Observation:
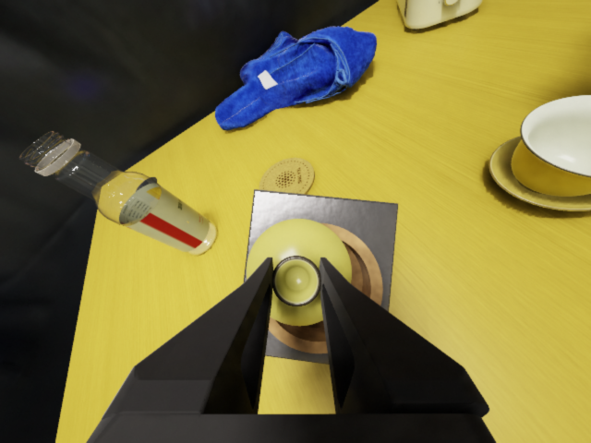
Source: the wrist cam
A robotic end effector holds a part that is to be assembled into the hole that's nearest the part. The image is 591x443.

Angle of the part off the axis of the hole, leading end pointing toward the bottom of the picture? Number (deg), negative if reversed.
2

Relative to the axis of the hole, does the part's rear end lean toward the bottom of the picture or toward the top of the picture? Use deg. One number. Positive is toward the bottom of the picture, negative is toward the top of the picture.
-2

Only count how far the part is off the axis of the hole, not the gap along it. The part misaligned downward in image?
No

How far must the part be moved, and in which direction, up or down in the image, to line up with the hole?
12.2 mm down

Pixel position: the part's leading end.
(298, 270)

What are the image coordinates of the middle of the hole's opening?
(317, 287)

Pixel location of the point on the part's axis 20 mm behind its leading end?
(297, 276)

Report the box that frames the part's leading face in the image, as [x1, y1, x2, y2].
[246, 218, 351, 324]

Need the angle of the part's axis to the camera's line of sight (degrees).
10

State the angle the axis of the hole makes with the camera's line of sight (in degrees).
17

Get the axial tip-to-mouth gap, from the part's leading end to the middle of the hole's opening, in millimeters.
1.4

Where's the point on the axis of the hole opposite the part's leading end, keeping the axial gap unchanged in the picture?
(317, 288)

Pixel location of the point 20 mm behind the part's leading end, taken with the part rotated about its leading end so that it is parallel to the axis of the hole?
(297, 277)

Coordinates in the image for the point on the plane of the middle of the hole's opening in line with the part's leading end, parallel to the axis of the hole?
(298, 270)
